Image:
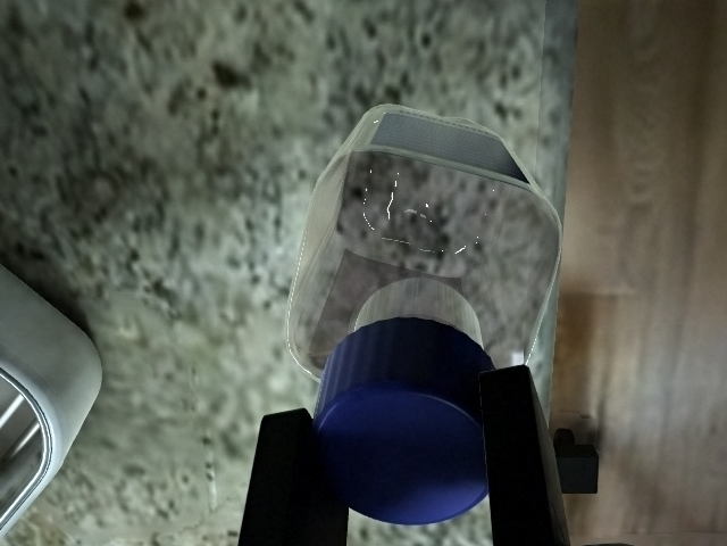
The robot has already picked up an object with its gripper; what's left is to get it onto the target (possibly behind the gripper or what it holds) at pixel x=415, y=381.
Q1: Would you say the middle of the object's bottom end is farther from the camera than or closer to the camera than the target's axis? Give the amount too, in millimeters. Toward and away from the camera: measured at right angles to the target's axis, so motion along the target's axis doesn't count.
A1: Closer, 0.1 mm
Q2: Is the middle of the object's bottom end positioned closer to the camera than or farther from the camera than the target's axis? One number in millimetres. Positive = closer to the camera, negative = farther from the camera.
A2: 0.1
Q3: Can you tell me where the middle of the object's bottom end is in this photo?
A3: (410, 392)
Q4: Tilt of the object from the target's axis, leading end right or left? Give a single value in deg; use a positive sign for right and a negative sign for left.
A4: 1.4
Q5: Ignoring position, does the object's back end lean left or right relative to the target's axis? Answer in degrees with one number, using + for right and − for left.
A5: -1.4
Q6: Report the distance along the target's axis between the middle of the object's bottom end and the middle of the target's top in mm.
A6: 4.5 mm
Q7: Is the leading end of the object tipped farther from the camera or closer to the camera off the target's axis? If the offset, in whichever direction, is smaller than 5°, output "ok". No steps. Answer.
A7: Closer
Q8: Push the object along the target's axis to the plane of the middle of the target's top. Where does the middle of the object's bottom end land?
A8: (410, 381)
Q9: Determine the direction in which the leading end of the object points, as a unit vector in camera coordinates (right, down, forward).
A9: [0.10, -0.49, 0.86]
